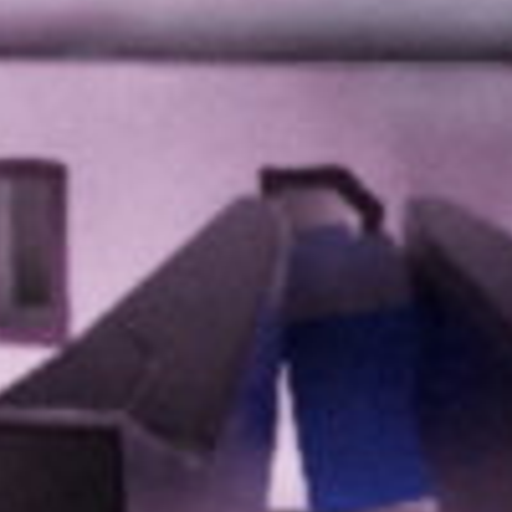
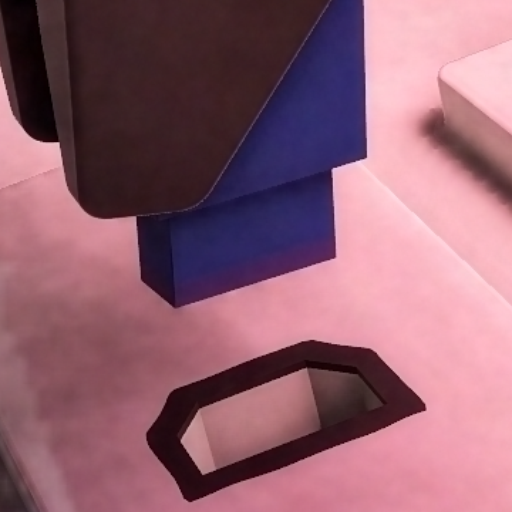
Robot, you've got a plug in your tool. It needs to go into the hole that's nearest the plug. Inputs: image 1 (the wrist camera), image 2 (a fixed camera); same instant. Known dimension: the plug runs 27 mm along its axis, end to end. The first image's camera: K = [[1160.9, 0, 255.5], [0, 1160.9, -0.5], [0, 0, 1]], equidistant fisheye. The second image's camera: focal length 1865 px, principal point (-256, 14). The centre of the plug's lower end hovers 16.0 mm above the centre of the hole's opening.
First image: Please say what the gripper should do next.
Swing the plug's tail end 2° to the left and 11° toward the top of the picture, pivoting on its leading end. Move the plug 1.6 mm to the left. Then push it straight in.

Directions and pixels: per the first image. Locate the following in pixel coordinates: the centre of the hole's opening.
(319, 261)

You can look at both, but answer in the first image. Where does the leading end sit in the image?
(337, 293)

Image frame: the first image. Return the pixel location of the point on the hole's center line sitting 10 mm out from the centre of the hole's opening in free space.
(321, 279)

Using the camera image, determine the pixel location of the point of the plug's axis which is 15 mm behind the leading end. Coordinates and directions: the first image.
(349, 356)

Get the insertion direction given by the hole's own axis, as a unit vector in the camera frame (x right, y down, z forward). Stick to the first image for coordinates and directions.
[0.03, 0.01, 1.00]

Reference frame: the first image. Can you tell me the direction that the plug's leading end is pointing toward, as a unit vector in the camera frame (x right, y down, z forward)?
[-0.01, -0.18, 0.98]

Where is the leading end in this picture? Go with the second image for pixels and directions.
(232, 264)

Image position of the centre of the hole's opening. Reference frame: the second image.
(272, 409)

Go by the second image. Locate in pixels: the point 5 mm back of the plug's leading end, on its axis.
(229, 216)

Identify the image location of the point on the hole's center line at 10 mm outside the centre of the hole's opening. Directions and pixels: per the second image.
(251, 325)

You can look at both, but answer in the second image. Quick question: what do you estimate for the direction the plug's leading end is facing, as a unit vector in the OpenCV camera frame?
[0.14, 0.93, 0.35]

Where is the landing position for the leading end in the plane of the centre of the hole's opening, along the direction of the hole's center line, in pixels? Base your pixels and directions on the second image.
(266, 399)

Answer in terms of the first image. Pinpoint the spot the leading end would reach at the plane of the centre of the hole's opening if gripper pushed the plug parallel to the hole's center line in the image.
(332, 262)
